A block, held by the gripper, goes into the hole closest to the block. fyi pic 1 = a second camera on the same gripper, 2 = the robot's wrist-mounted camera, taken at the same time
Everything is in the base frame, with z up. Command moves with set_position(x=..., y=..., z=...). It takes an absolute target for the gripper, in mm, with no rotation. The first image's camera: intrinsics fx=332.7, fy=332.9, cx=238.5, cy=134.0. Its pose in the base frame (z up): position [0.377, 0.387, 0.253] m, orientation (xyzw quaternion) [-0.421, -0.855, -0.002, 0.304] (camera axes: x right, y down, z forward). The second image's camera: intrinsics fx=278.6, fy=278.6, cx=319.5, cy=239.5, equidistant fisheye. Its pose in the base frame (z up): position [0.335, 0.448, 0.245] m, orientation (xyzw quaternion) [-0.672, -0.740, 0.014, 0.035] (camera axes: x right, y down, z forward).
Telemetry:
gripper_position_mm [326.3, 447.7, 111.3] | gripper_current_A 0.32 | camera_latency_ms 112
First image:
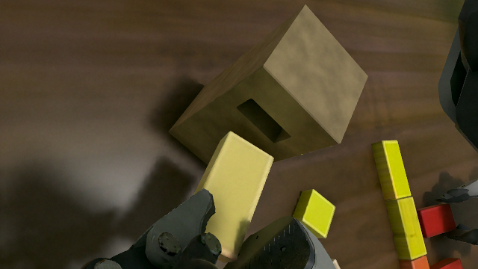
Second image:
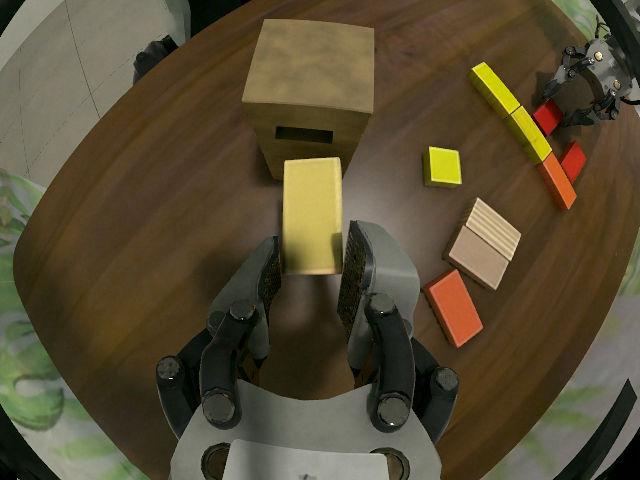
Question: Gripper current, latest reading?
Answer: 0.32 A
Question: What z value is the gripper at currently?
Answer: 111.3 mm
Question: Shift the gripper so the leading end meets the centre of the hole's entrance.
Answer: set_position(x=317.5, y=441.4, z=128.1)
